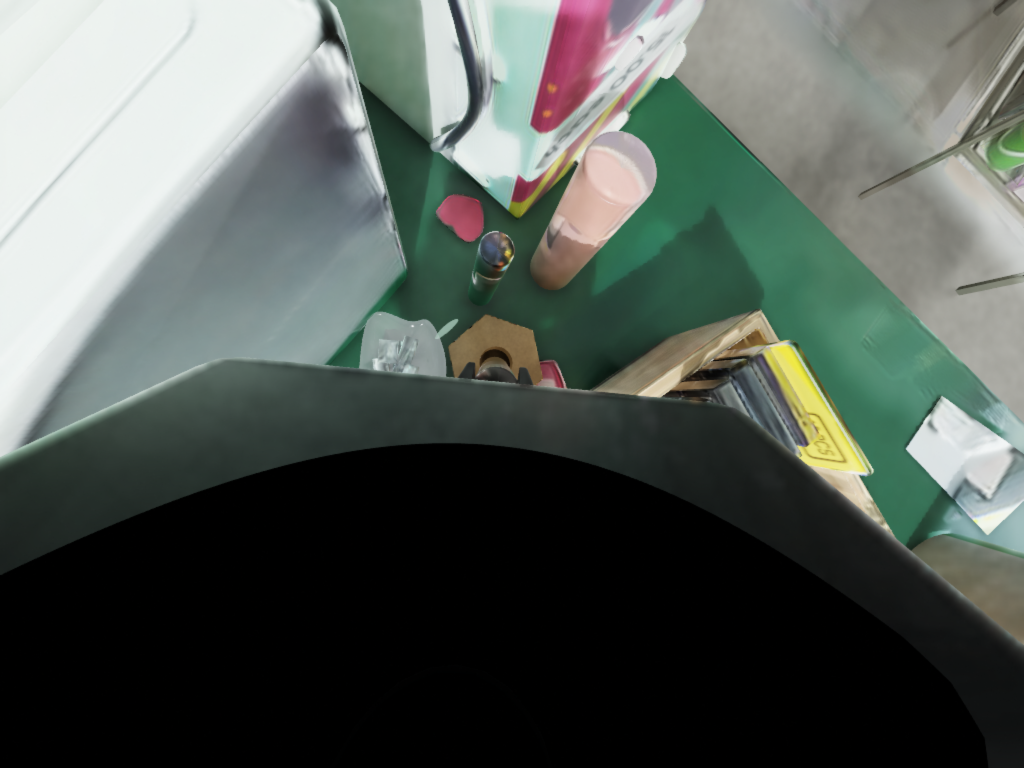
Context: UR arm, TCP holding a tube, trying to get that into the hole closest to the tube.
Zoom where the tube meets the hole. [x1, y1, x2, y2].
[450, 320, 550, 420]
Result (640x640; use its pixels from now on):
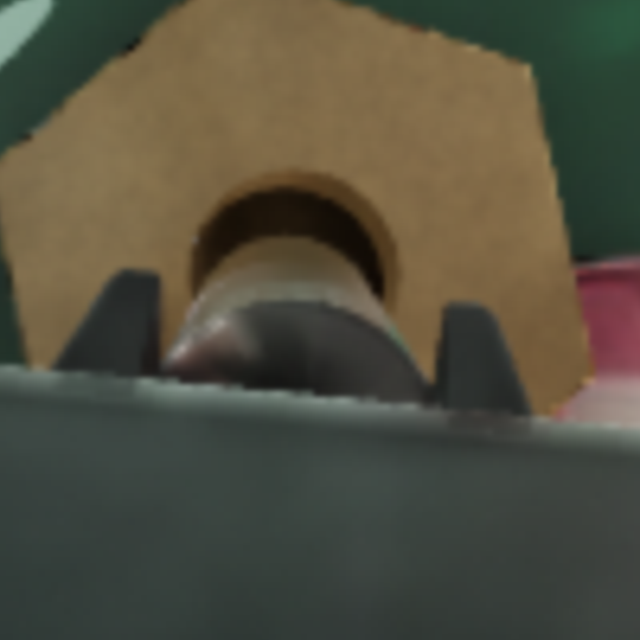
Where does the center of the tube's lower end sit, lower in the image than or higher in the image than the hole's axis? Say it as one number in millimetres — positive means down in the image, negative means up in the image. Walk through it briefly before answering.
Leading end at (285, 328), hole at (295, 275)
Gap along the axis ≈ 14.0 mm
Pushed straight in, it lands at (277, 335)
Its miss has a component of 60.5 px down in the image
Scale that way ≈ 8.81 px/mm
Offset = 60.5 / 8.81 = 6.9 mm
Answer: 6.9
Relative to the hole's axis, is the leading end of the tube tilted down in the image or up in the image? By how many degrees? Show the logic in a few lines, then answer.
Leading end at (285, 328)
50 mm back along its center line: (287, 376)
If it were straight, that would be at (326, 293)
The difference has a component of 82.5 px down in the image
At about 11.76 px/mm, that's 82.5 / 11.76 = 7.0 mm
Its rear end leans asin(7.0 / 50) = 8° that way, so its leading end points up in the image
Answer: Up, 8°
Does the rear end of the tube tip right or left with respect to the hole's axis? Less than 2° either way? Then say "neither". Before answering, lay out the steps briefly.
Leading end at (285, 328)
50 mm back along its center line: (287, 376)
If it were straight, that would be at (326, 293)
The difference has a component of 37.5 px left
At about 11.74 px/mm, that's 37.5 / 11.74 = 3.2 mm
Its rear end leans asin(3.2 / 50) = 4° that way, so its leading end points right
Answer: Left
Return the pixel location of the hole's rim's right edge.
(400, 276)
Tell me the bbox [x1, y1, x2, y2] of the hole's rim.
[189, 170, 399, 380]
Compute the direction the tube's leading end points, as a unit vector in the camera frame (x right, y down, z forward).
[-0.05, -0.12, 0.99]
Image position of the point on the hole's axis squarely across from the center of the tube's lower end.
(304, 264)
